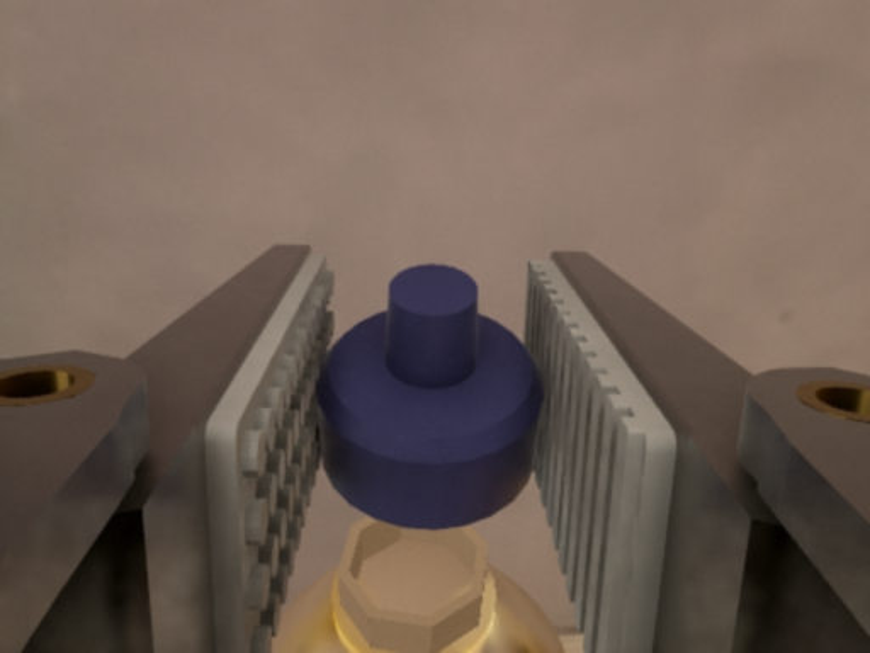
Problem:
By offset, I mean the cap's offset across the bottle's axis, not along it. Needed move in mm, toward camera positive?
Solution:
1.7 mm
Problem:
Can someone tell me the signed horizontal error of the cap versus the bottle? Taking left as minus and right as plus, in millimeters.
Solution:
+1.6 mm
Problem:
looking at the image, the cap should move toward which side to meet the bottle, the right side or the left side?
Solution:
the left side
